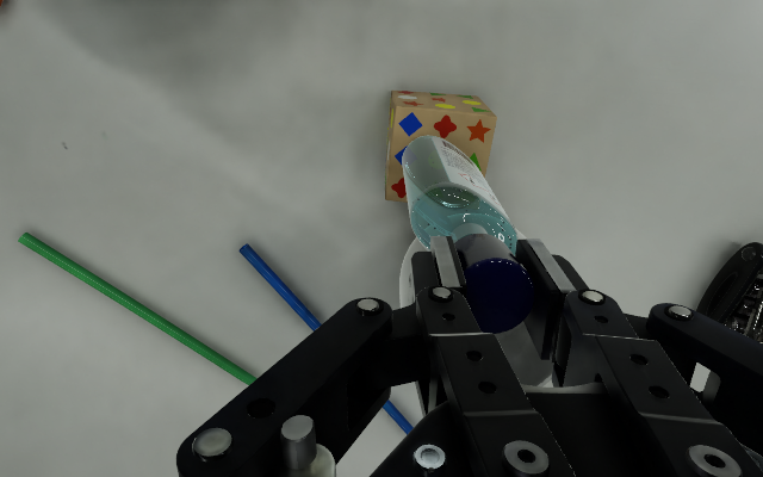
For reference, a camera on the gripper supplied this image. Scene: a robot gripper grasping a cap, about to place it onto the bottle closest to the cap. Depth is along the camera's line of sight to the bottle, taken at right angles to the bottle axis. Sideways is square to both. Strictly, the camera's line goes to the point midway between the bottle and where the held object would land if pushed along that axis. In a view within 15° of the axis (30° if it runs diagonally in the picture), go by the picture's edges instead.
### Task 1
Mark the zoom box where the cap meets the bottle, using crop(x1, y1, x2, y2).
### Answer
crop(380, 180, 550, 350)
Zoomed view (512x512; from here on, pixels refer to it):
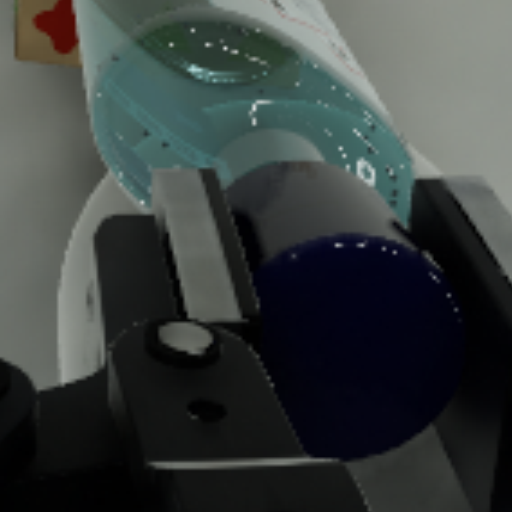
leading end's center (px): x=294, y=258
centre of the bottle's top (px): x=268, y=184
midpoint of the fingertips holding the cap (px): x=300, y=257
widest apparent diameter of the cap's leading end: 212 px
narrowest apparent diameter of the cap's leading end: 192 px
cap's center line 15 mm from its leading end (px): x=321, y=309
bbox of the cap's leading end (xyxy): [190, 159, 399, 353]
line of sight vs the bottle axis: 26.9°
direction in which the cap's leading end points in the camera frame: [0.00, -0.30, 0.95]
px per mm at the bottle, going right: 8.0
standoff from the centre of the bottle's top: 21 mm
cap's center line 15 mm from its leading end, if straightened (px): x=320, y=324
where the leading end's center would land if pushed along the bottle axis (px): x=263, y=179

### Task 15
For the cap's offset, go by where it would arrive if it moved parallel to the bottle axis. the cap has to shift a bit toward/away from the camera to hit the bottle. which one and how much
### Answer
away, 1 mm

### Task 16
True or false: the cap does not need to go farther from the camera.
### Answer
False

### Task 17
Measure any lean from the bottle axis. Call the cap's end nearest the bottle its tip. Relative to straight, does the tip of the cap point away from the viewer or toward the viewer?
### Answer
away
